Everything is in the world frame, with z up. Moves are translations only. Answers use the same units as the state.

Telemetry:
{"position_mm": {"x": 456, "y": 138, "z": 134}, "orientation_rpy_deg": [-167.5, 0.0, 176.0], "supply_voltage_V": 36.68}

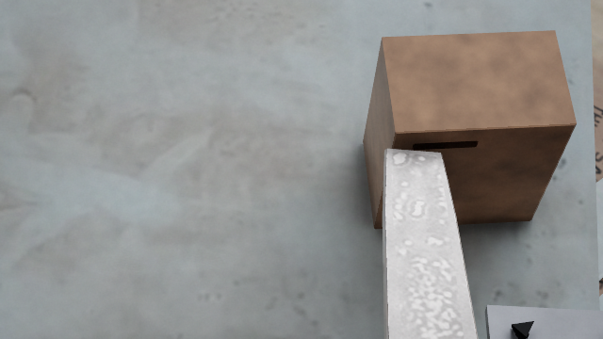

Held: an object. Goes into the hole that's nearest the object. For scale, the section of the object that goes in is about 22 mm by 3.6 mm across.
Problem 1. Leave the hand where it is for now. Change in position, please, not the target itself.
{"x": 0, "y": 0, "z": 0}
